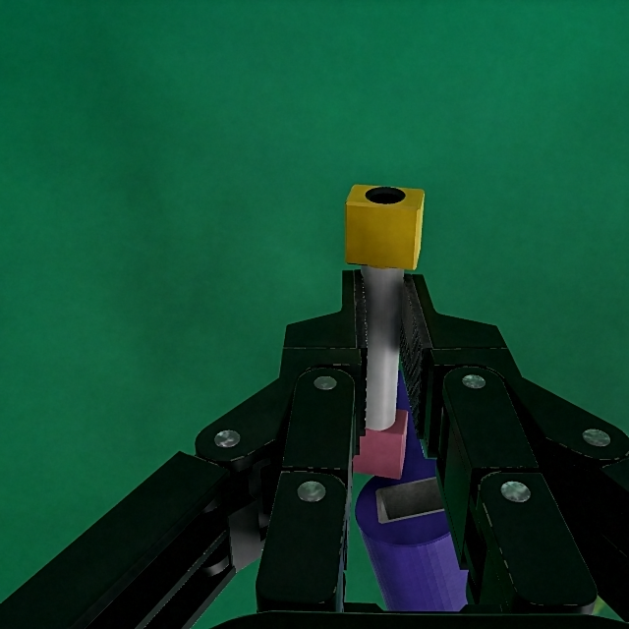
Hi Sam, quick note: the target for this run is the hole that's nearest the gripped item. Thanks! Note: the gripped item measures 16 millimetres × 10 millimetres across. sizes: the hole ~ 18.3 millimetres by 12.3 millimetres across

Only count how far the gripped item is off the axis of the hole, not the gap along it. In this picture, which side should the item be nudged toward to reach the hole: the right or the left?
It should be nudged toward the right.
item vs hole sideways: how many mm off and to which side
7 mm, left
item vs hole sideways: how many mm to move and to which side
7 mm, right
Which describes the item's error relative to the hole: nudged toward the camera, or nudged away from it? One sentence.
It's nudged away from the camera.
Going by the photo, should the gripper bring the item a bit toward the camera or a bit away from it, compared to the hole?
A bit toward the camera, 10 mm.
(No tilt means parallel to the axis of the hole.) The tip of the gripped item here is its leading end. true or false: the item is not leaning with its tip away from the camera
false
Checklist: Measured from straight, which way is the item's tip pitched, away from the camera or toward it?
The tip is pitched 11° away from the camera.
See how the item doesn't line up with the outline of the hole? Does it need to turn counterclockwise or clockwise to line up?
counterclockwise
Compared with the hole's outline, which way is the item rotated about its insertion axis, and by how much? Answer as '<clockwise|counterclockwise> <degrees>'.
clockwise 14
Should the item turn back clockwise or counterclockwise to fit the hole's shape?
counterclockwise
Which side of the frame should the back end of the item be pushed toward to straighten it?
Left
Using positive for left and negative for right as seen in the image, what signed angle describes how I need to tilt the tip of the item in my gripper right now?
-14°
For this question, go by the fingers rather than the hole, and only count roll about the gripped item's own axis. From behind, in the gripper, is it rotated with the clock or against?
with
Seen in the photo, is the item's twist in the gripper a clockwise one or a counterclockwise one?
It's a clockwise twist.
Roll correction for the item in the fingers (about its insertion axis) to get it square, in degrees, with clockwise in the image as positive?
-12°
